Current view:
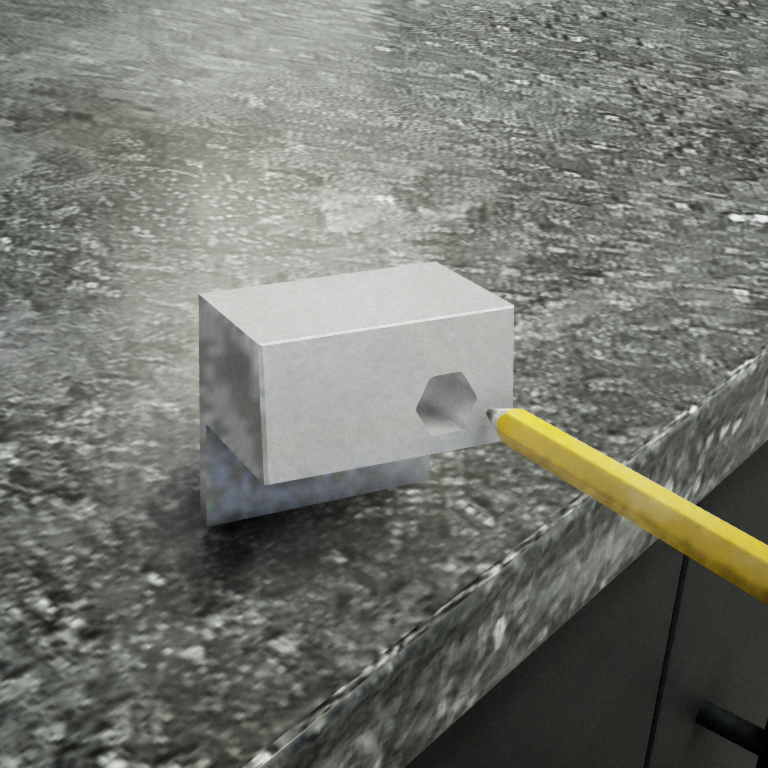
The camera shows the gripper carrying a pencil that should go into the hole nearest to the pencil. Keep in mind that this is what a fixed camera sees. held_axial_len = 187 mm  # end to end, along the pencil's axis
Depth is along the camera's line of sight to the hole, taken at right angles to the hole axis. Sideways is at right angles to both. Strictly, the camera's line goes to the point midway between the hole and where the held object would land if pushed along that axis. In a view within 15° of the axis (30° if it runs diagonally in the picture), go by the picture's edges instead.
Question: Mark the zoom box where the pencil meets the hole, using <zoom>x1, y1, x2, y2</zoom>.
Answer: <zoom>360, 290, 600, 530</zoom>
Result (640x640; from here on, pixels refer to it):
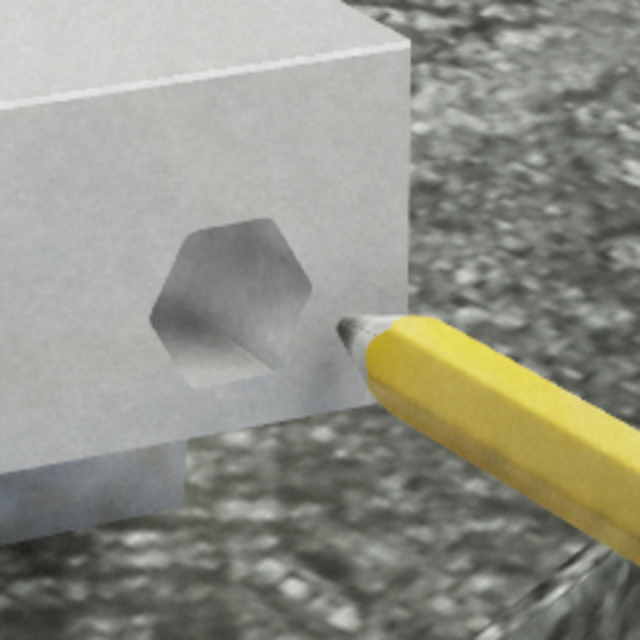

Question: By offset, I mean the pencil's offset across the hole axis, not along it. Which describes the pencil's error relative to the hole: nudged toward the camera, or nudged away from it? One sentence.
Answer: It's nudged away from the camera.

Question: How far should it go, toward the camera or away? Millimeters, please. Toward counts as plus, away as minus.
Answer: +8.1 mm

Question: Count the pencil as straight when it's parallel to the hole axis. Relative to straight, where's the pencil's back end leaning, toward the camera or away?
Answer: It's leaning toward the camera.

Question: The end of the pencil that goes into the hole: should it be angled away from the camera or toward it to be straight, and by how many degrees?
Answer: Toward the camera, 4°

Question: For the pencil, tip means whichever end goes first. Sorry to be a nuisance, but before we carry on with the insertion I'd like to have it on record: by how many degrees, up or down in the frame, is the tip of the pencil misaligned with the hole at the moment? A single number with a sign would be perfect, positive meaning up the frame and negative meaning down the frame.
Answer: -2°

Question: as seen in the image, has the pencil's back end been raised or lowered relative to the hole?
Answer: it's been raised.

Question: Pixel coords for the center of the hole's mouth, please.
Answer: (231, 303)

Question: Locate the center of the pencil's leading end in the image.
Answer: (345, 326)

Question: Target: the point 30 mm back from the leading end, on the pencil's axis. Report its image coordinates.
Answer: (536, 437)

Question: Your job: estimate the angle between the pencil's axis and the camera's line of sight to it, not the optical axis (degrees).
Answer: 30°

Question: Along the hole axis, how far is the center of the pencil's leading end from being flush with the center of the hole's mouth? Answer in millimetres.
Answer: 2.1 mm

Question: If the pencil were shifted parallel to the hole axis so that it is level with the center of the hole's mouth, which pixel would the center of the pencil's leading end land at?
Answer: (332, 317)
